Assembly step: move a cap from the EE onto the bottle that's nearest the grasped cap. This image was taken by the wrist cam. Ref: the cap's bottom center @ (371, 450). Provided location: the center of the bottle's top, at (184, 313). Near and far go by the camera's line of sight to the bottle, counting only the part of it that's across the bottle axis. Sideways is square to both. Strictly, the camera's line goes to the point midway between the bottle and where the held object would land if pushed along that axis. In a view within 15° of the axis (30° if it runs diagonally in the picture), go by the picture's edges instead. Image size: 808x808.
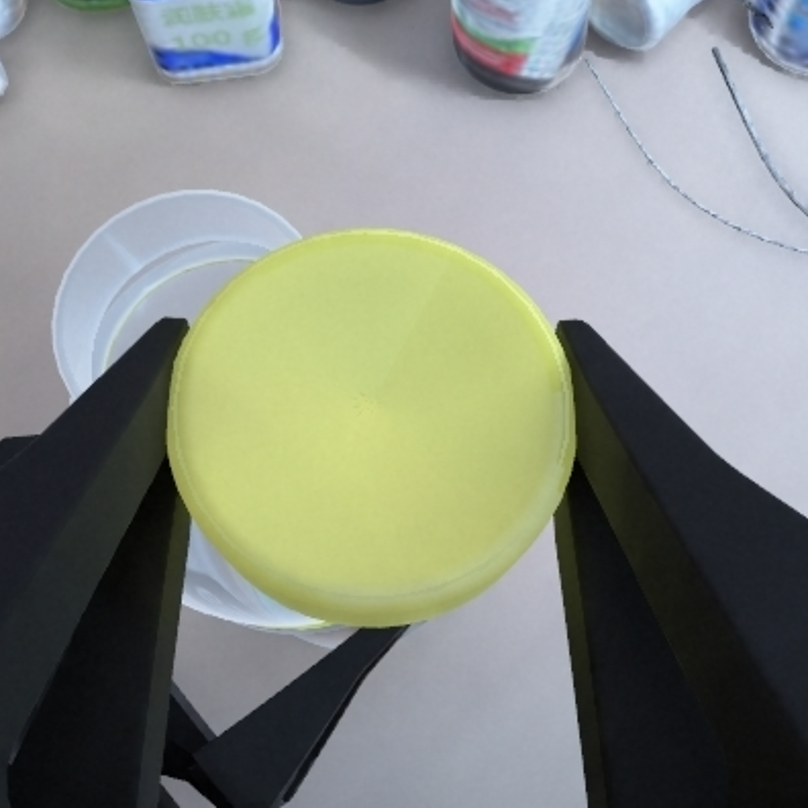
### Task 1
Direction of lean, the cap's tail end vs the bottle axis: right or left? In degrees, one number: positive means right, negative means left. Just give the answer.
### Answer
5
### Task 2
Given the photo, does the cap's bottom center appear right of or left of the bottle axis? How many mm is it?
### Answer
Right, 10.6 mm
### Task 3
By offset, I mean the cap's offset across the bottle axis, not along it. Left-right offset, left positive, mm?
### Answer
-10.6 mm
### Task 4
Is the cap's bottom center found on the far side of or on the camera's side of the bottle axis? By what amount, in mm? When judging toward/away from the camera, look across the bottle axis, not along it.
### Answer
Camera's side, 29.1 mm
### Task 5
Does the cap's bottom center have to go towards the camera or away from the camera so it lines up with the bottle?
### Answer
Away
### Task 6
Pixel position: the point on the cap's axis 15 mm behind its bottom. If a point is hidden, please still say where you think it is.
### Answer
(371, 413)
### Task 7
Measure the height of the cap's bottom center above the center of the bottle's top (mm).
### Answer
4.2 mm
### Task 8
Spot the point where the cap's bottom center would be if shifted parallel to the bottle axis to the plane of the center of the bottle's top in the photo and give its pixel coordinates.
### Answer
(374, 458)
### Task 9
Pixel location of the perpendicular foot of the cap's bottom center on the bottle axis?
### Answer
(176, 301)
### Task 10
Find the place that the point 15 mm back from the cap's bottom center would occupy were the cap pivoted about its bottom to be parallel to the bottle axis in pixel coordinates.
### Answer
(358, 418)
